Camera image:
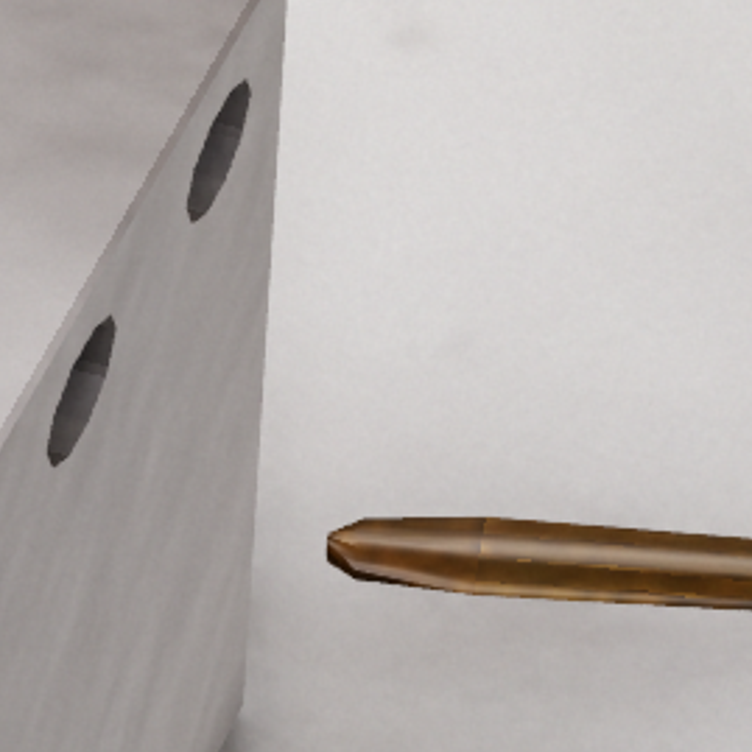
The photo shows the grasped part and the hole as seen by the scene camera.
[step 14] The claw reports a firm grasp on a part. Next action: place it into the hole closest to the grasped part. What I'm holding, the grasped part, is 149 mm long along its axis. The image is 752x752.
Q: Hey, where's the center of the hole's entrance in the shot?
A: x=81, y=392

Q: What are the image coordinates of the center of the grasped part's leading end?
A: x=327, y=547

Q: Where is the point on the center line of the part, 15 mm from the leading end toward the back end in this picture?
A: x=563, y=562

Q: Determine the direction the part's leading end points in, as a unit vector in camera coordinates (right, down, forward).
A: [-1.00, -0.06, 0.04]

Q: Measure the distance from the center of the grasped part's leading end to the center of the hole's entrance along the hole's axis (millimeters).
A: 16.4

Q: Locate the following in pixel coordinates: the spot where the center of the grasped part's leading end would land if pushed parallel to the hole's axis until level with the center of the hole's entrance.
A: x=80, y=486

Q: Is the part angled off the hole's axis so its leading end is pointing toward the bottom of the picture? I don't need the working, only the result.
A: yes

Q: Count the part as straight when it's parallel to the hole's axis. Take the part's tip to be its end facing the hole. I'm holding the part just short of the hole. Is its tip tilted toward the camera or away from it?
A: Toward the camera.

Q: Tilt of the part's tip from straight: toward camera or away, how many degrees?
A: Toward, 6°

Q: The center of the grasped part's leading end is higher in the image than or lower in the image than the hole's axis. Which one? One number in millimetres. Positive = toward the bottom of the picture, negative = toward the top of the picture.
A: 5.8

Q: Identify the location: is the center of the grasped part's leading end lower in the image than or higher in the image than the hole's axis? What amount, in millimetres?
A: 5.8 mm lower

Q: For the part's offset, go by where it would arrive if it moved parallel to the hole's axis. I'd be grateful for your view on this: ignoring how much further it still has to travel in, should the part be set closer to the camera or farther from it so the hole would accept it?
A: closer

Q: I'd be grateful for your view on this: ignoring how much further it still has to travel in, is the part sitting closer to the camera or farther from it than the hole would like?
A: farther
